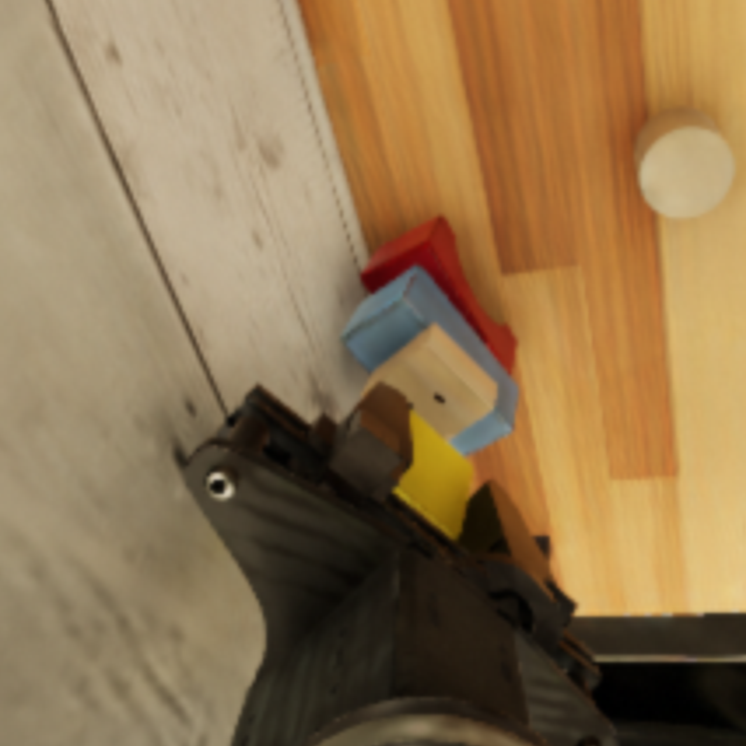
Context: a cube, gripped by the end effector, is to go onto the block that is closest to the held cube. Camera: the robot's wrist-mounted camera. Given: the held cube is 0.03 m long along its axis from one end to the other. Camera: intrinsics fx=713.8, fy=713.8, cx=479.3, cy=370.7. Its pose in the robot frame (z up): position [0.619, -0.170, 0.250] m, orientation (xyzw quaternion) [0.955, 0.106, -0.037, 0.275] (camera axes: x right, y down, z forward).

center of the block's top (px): (426, 402)
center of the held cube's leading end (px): (406, 459)
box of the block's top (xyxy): [359, 342, 495, 457]
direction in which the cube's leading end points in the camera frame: [0.15, -0.51, 0.85]
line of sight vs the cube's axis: 41°
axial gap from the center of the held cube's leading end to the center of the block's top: 19.8 mm
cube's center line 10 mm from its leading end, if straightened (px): (398, 482)
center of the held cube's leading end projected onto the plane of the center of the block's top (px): (420, 420)
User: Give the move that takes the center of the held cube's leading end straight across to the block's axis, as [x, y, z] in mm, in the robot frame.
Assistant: [1.0, 7.1, 0.0]
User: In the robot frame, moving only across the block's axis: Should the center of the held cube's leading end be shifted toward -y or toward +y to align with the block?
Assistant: +y
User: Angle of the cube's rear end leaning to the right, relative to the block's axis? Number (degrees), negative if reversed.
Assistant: -1
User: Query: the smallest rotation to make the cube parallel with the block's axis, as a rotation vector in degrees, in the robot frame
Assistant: [0, 1, 0]
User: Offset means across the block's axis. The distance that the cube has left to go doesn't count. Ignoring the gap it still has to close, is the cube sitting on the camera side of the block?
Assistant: No
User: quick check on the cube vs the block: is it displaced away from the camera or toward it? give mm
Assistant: away from the camera, 7.2 mm
